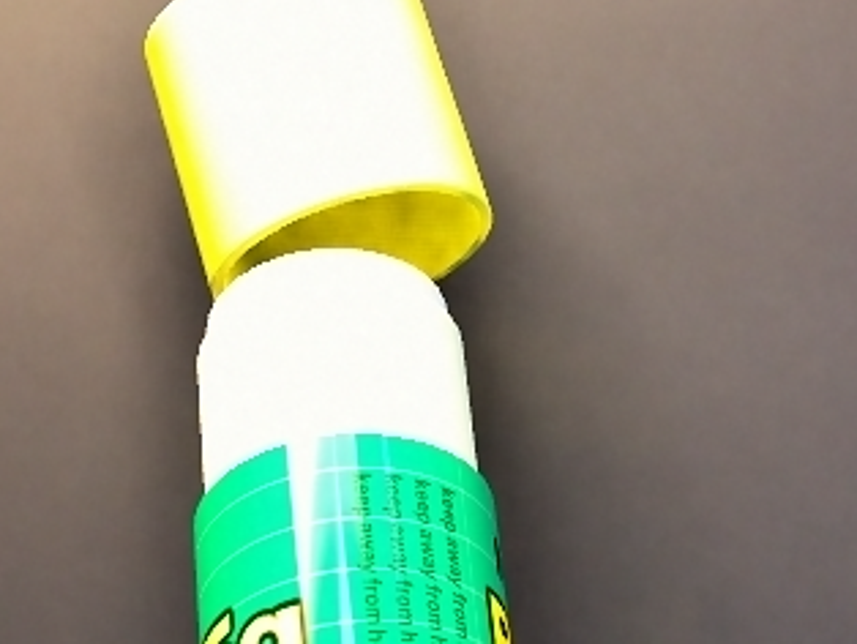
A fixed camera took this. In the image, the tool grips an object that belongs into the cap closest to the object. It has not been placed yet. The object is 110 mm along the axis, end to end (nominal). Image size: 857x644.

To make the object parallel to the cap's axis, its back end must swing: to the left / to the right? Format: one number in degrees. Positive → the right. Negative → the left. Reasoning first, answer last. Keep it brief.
Leading end at (326, 319)
30 mm back along its center line: (348, 567)
If it were straight, that would be at (408, 589)
The difference has a component of 50.2 px to the left
At about 10.21 px/mm, that's 50.2 / 10.21 = 4.9 mm
Its back end leans asin(4.9 / 30) = 9° that way, so its leading end points to the right
=> 9

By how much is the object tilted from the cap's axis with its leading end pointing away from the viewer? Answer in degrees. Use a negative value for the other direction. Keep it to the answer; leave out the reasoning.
15

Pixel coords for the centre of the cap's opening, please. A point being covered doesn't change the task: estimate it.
(352, 257)

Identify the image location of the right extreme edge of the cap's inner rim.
(481, 217)

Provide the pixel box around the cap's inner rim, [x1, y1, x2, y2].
[226, 191, 479, 319]

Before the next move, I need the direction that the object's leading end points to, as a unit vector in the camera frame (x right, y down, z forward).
[-0.05, -0.74, 0.67]

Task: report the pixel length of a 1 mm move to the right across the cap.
9.7

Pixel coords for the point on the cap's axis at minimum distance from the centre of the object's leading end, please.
(367, 305)

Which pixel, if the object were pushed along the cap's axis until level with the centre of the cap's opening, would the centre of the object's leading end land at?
(312, 270)
